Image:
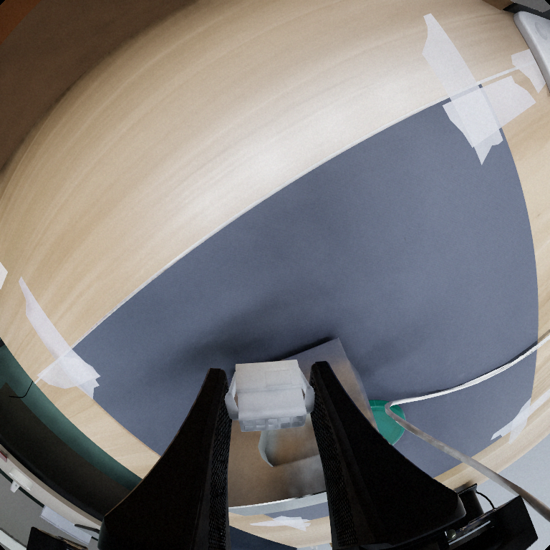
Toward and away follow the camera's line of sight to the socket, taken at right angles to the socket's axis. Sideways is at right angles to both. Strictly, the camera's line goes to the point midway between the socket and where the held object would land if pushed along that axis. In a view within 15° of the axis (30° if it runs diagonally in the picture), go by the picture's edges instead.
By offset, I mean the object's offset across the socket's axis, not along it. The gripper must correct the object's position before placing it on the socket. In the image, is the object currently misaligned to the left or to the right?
To the right
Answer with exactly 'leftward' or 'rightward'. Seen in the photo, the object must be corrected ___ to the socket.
leftward
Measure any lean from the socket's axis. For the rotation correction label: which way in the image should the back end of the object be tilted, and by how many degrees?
Left, 19°
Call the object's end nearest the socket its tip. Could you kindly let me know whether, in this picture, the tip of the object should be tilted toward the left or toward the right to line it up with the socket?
The tip should be tilted toward the right.
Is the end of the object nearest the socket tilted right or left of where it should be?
left
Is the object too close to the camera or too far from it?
Too close
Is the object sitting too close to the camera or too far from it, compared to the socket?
Too close
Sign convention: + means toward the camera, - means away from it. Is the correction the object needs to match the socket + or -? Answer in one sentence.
The correction is -.
